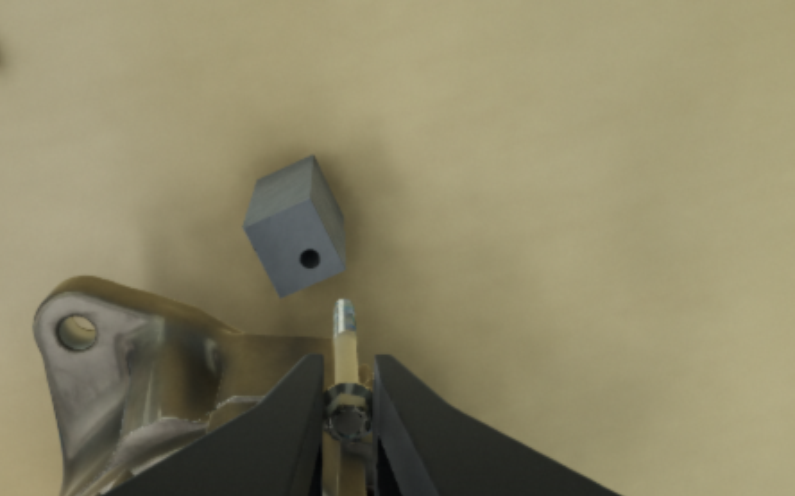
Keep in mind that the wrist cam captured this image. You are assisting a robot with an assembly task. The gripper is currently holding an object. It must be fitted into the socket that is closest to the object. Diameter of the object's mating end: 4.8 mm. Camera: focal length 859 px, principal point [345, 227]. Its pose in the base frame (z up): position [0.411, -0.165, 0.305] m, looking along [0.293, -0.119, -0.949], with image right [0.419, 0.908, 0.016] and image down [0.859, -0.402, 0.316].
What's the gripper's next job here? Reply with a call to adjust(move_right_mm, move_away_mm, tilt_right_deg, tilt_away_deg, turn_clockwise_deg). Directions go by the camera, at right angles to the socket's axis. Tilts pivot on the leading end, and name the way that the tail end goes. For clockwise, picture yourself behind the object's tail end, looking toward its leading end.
adjust(-8.7, -1.9, 0, 7, 0)
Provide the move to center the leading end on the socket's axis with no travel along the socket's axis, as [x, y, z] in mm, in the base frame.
[-5.5, -7.0, 0.0]
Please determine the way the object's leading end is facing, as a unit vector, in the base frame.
[0.11, -0.05, -0.99]
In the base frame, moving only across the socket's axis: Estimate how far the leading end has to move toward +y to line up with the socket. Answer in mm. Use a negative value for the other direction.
-7.0
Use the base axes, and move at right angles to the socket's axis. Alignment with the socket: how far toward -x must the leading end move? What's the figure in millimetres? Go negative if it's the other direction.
5.5
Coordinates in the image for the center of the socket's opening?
[310, 259]
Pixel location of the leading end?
[344, 307]
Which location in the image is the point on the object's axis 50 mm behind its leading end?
[347, 390]
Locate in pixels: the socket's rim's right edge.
[320, 259]
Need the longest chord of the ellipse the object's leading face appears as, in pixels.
20 px
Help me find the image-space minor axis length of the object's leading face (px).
19 px
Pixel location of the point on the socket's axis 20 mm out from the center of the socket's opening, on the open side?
[308, 288]
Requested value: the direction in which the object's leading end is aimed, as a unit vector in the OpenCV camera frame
[-0.01, -0.21, 0.98]
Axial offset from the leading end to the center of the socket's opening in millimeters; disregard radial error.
27.1 mm
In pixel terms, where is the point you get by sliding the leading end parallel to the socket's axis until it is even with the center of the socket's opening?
[342, 266]
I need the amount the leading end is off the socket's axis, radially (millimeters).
8.9 mm
